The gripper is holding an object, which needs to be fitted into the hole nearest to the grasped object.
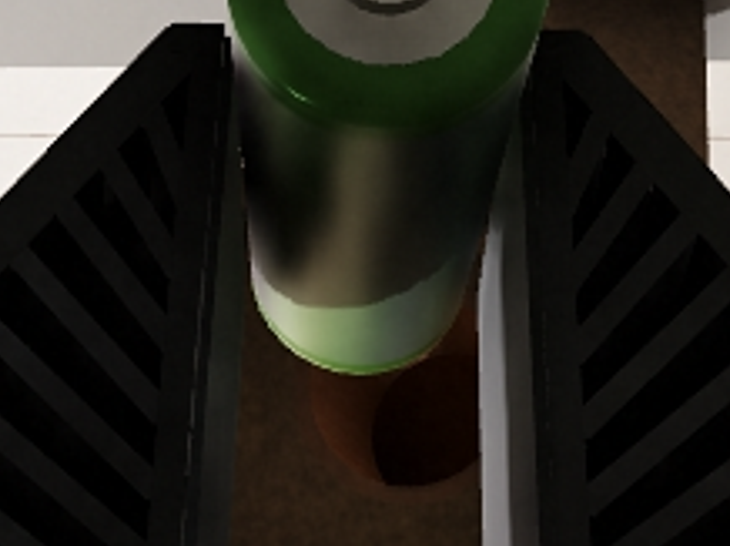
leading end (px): [358, 272]
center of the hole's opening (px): [407, 385]
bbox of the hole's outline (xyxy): [310, 288, 507, 485]
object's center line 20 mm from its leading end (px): [367, 176]
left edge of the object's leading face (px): [251, 272]
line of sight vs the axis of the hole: 12°
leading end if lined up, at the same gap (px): [353, 327]
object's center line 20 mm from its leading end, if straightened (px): [299, 198]
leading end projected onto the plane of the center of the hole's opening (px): [411, 337]
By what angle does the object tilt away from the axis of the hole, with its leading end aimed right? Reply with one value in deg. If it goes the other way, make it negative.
-11
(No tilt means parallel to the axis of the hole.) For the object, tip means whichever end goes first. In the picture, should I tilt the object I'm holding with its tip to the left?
No
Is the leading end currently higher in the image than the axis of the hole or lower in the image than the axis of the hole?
higher
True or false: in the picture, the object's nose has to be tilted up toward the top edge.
True
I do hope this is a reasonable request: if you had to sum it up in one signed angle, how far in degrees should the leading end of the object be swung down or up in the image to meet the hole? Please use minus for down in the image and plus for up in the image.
+3°
